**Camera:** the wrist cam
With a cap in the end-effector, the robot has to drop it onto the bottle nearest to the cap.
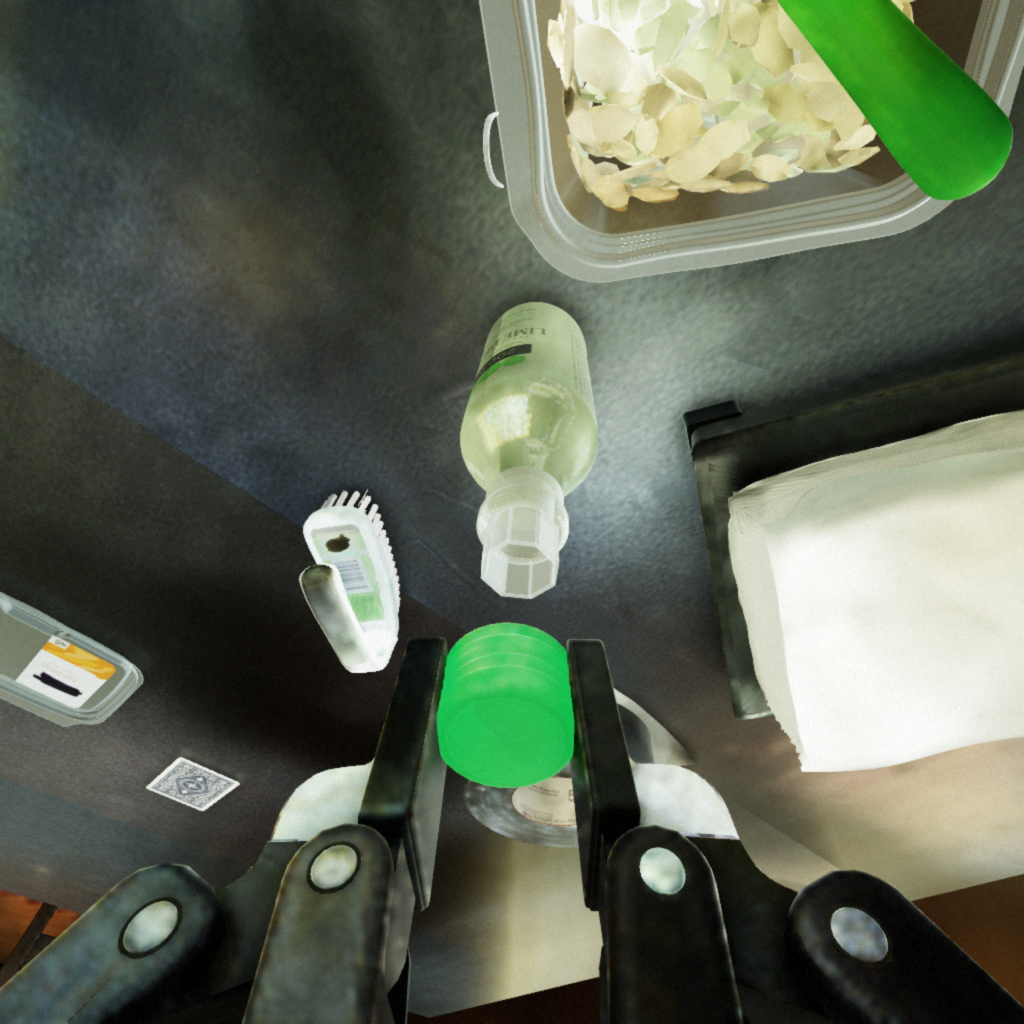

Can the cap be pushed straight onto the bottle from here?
Not yet. Tilt the cap's tail end 10° further from the camera, pivoting on its leading end. Move the cap 1.6 mm further from the camera. Then guide it straight on.
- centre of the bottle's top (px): (519, 570)
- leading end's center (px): (509, 668)
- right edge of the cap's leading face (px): (571, 673)
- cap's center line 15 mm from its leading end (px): (505, 729)
